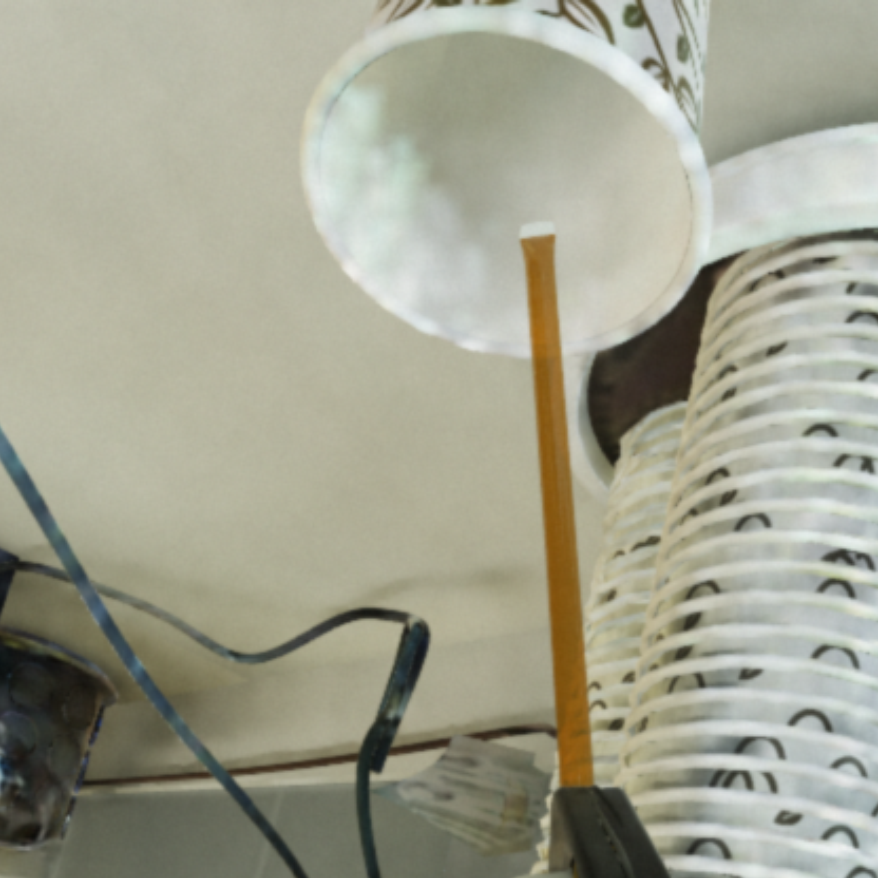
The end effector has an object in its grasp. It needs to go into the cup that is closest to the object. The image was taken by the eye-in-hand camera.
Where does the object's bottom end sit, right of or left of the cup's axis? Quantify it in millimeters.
right, 7.6 mm
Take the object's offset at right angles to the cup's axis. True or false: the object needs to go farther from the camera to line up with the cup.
True
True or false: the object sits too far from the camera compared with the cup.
False
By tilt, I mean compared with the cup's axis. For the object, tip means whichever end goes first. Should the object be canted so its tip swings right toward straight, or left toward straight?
Right
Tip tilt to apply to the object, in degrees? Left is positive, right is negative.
-13.9°
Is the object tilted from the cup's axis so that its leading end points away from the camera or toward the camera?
away
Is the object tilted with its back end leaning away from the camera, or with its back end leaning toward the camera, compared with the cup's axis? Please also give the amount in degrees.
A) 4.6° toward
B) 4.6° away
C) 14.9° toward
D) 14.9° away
A
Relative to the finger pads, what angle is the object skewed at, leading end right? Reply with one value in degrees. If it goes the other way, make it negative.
-0.4
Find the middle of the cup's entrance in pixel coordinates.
[499, 221]
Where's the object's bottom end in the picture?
[536, 221]
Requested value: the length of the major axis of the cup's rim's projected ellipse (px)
390 px
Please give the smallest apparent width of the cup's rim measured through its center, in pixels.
304 px
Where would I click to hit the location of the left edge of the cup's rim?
[312, 168]
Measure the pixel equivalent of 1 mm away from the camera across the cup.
3.6
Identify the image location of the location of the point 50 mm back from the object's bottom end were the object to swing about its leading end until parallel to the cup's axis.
[486, 427]
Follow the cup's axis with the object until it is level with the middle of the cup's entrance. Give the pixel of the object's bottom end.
[540, 207]
